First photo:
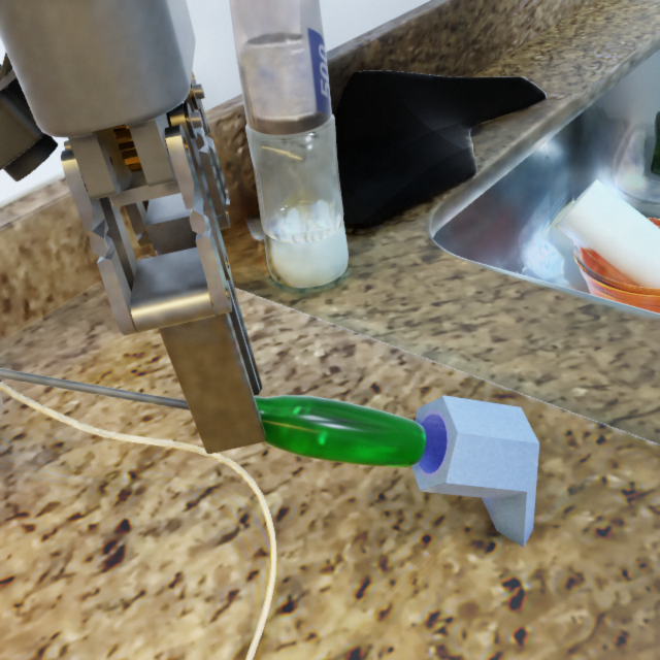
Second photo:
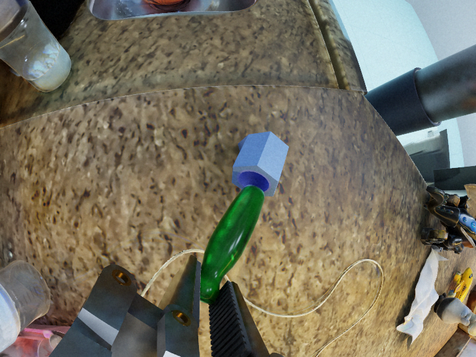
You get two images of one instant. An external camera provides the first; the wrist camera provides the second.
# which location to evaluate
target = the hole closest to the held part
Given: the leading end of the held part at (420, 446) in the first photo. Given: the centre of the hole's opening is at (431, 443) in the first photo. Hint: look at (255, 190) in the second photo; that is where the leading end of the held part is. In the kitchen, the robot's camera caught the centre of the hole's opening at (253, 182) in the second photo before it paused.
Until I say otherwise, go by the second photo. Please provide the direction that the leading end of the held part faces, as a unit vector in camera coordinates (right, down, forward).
[0.42, -0.70, 0.57]

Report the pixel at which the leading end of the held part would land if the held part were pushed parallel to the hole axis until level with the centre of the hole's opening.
(257, 184)

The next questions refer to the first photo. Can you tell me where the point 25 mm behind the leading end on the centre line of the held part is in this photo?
(362, 435)

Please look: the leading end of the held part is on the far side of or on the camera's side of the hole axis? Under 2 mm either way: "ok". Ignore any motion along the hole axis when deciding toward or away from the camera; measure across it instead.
camera's side

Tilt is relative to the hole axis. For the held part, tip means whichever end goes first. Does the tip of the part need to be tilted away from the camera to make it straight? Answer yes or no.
yes

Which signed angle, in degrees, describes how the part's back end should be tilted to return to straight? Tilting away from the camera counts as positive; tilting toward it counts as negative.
-5°

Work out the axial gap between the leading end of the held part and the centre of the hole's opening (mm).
6.3

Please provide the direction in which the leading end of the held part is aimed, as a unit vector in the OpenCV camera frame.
[0.93, 0.20, 0.30]

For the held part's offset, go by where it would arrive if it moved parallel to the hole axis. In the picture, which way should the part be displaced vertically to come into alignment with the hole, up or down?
Up

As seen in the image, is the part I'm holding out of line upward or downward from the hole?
downward

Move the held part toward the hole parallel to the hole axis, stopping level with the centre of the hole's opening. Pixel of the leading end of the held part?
(434, 447)

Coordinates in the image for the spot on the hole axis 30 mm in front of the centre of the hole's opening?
(364, 435)

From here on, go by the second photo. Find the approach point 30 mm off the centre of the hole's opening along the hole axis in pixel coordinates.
(240, 215)

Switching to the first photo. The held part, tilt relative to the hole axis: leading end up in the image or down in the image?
down
